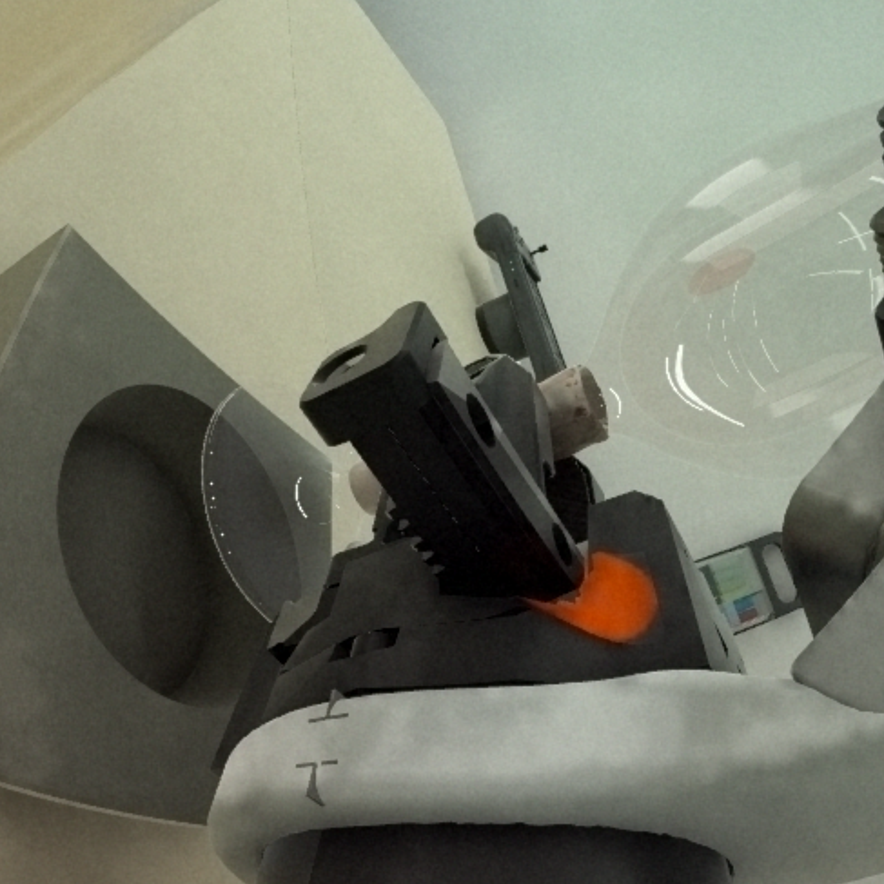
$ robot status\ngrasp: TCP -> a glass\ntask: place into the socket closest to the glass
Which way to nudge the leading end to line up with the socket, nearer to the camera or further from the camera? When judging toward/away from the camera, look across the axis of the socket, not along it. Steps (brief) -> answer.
Leading end at [302, 510], socket at [196, 542]
Gap along the axis ≈ 8.6 mm
Pushed straight in, it lands at [276, 518]
Its miss has a component of 83.1 px further from the camera
Scale that way ≈ 2.63 px/mm
Offset = 83.1 / 2.63 = 31.6 mm
Answer: nearer

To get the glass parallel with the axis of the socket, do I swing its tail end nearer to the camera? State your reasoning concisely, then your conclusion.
Leading end at [302, 510]
50 mm back along its center line: [478, 448]
If it were straight, that would be at [482, 449]
The difference has a component of 2.6 px nearer to the camera
At about 1.41 px/mm, that's 2.6 / 1.41 = 1.8 mm
Its tail end leans asin(1.8 / 50) = 2° that way, so its leading end points further from the camera
Answer: no

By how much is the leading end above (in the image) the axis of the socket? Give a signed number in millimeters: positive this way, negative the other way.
0.3

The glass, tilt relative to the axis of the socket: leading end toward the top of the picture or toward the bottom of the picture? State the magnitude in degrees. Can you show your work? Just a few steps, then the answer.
Leading end at [302, 510]
50 mm back along its center line: [478, 448]
If it were straight, that would be at [482, 449]
The difference has a component of 2.6 px toward the top of the picture
At about 4.5 px/mm, that's 2.6 / 4.5 = 0.6 mm
Its tail end leans asin(0.6 / 50) = 1° that way, so its leading end points toward the bottom of the picture
Answer: 1 deg down
